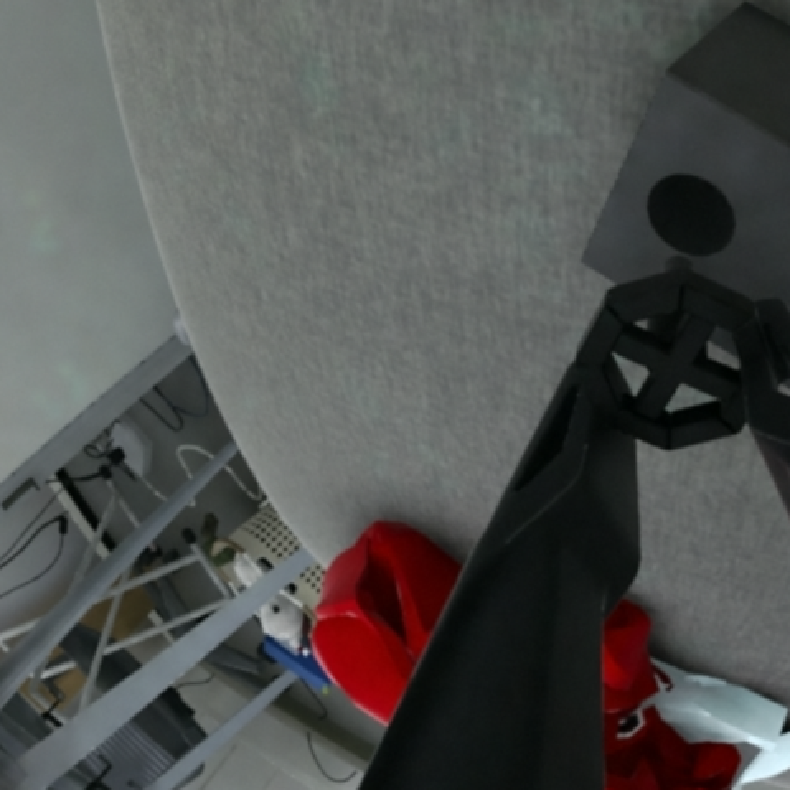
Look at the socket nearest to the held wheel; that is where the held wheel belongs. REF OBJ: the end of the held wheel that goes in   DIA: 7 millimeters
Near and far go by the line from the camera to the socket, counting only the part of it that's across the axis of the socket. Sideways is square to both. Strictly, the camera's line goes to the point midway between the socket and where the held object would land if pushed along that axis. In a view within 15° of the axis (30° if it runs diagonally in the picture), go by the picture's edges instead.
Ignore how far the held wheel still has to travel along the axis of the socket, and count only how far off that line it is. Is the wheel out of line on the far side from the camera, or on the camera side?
On the far side from the camera, 5.3 mm.

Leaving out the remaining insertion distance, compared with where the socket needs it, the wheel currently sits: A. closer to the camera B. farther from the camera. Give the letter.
B

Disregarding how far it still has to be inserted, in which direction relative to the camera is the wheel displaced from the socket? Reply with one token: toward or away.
away

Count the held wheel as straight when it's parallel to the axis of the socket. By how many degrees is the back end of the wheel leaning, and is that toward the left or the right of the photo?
12.9°, toward the right.

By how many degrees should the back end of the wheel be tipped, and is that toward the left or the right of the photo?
12.9°, toward the left.

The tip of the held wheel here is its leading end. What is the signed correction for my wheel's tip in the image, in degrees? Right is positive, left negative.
12.9°

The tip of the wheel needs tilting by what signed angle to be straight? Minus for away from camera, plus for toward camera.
+19.7°
